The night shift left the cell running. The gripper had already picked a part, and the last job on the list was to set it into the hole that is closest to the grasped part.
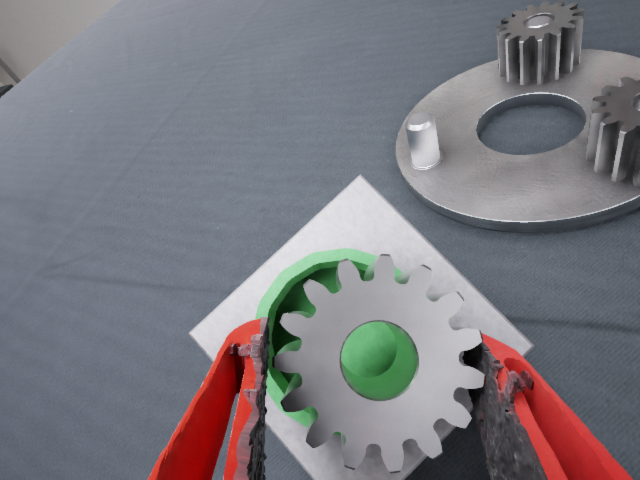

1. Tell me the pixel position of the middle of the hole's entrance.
(342, 338)
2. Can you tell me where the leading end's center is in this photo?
(367, 347)
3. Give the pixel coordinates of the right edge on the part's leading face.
(450, 347)
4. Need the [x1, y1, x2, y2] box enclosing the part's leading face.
[285, 264, 450, 433]
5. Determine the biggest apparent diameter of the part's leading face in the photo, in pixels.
169
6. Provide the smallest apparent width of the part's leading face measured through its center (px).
163
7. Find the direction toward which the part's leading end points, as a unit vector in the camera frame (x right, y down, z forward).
[0.02, 0.15, 0.99]
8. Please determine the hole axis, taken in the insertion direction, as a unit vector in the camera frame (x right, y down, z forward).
[0.04, 0.17, 0.98]
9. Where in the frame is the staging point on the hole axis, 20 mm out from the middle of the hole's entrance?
(343, 343)
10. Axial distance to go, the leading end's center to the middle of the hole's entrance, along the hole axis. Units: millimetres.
Unclear when looking along the axis: probably 3 to 17 mm. A look from the side would help.
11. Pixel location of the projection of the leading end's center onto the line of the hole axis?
(342, 340)
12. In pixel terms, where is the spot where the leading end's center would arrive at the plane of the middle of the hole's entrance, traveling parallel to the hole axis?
(365, 344)
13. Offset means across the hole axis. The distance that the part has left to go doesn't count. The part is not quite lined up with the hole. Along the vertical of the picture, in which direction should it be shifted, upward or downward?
Upward
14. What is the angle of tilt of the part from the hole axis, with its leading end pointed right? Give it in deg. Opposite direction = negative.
-1
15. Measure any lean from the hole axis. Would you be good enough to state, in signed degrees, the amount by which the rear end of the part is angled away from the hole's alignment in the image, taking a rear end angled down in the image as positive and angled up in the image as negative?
+2°
